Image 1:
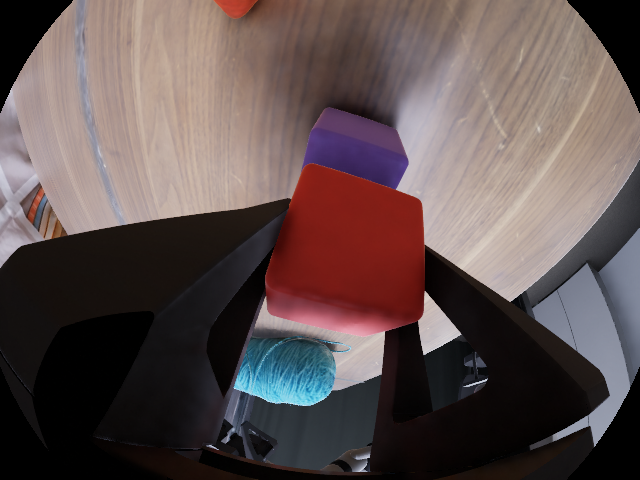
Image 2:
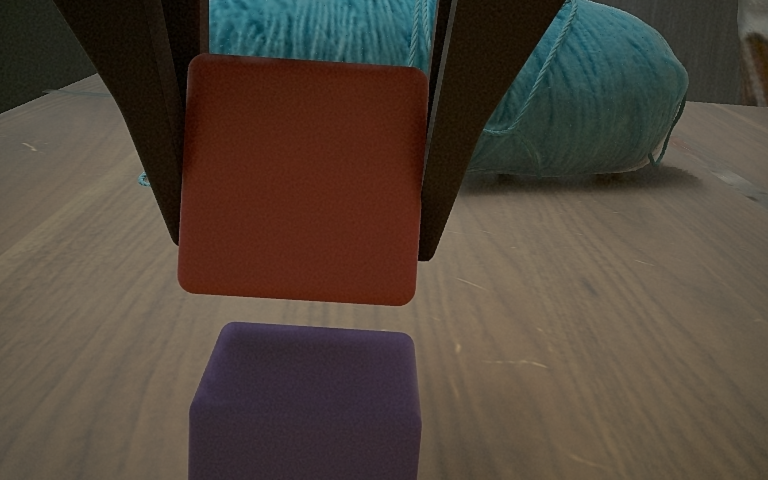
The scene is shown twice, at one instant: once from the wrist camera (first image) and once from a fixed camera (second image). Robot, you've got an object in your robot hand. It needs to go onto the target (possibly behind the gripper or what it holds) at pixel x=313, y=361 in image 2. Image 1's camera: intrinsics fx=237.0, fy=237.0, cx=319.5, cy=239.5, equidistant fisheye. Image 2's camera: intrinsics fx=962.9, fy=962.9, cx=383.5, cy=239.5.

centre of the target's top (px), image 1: [347, 186]
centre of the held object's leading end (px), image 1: [350, 212]
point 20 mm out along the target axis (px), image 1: [343, 216]
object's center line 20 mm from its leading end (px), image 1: [342, 258]
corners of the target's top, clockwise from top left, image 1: [311, 130], [410, 162], [373, 232], [293, 208]
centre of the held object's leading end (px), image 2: [302, 289]
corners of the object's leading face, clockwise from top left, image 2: [176, 294], [214, 274], [404, 285], [412, 309]
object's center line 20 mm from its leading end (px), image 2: [309, 186]
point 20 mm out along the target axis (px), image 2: [318, 264]
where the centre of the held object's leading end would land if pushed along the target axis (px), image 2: [299, 356]
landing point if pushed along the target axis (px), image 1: [351, 192]
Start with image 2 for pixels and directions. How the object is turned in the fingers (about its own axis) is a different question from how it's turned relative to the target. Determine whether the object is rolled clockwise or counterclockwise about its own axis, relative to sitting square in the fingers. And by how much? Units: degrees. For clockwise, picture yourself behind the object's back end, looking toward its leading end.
0.4° counterclockwise
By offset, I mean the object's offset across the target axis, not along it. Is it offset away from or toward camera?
Away
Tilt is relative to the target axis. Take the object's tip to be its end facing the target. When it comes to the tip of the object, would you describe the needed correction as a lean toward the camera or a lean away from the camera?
Away
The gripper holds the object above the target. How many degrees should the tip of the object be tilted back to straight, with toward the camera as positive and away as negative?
-14.0°
